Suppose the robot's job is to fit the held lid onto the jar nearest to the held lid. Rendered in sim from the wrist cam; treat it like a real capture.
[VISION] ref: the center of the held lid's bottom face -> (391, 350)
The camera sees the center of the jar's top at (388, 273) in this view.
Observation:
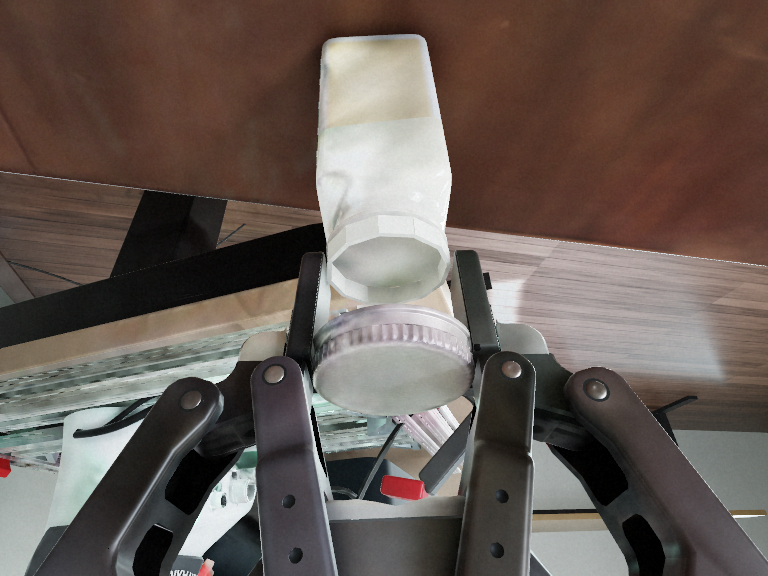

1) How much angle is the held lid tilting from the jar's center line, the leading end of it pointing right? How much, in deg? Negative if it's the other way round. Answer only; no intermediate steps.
0
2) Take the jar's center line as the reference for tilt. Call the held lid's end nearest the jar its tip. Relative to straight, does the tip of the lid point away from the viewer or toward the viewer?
away
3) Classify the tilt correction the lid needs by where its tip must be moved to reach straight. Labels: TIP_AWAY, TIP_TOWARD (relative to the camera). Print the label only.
TIP_TOWARD
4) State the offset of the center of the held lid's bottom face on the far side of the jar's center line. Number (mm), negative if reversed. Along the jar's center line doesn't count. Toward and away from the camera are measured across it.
0
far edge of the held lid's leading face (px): (393, 386)
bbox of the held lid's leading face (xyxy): [310, 302, 472, 386]
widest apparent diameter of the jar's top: 124 px
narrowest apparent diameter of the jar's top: 72 px
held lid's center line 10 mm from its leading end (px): (393, 383)
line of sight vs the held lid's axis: 59 degrees
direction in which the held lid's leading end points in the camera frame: [-0.03, -0.78, 0.63]
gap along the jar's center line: 26 mm
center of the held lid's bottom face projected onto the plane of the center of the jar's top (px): (387, 273)
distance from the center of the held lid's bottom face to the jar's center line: 0 mm
